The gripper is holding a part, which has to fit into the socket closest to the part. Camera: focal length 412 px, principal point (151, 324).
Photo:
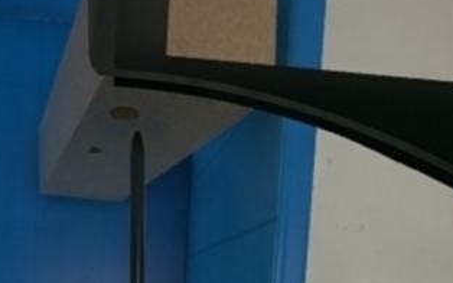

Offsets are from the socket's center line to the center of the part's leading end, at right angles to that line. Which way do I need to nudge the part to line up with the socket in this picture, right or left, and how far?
Left, 3.5 mm

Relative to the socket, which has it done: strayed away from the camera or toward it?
away

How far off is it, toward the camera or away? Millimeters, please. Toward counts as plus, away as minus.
-1.5 mm

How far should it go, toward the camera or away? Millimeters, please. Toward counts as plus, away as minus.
+1.5 mm
